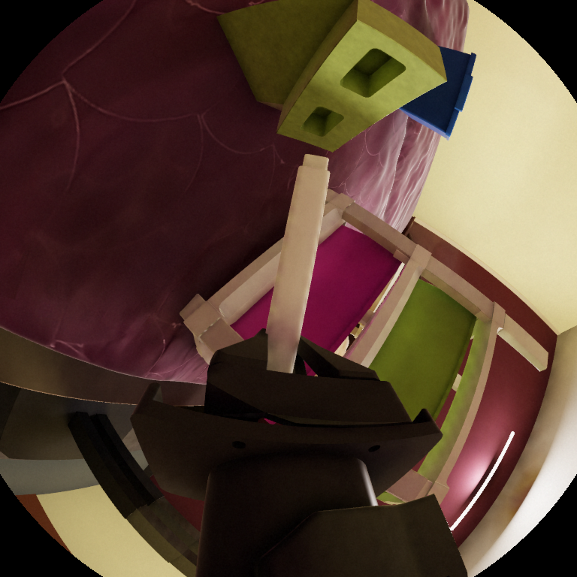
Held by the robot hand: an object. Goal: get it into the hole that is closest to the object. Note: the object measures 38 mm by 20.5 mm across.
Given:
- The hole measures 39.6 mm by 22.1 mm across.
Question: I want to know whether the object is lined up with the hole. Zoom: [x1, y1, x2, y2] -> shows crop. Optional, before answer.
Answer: [180, 20, 540, 380]
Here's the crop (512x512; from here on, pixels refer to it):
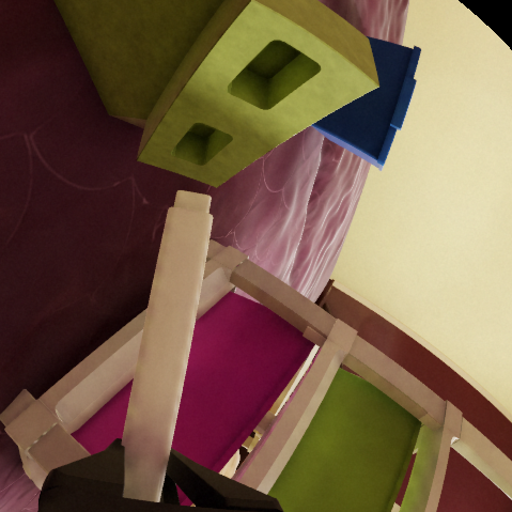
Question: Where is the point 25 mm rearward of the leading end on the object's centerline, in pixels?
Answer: [183, 253]
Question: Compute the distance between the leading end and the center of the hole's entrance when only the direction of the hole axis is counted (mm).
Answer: 41.6
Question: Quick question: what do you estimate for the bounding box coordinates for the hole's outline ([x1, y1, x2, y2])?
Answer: [168, 120, 235, 166]
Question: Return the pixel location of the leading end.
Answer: [192, 209]
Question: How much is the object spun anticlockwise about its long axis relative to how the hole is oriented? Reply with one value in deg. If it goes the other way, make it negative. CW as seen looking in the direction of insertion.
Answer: 21
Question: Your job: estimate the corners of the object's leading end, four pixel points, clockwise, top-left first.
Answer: [177, 189], [211, 195], [204, 227], [175, 222]
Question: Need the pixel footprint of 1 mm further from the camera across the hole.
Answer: 1.0
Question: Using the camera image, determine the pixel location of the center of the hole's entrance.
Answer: [200, 145]
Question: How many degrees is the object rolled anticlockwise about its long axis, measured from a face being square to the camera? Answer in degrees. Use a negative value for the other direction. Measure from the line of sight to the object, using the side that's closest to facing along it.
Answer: 1
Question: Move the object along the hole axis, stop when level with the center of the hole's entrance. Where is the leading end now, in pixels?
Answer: [203, 145]
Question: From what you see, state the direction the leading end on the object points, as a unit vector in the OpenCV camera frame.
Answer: [0.19, -0.98, 0.00]
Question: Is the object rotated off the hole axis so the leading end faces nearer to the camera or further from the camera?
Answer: Further
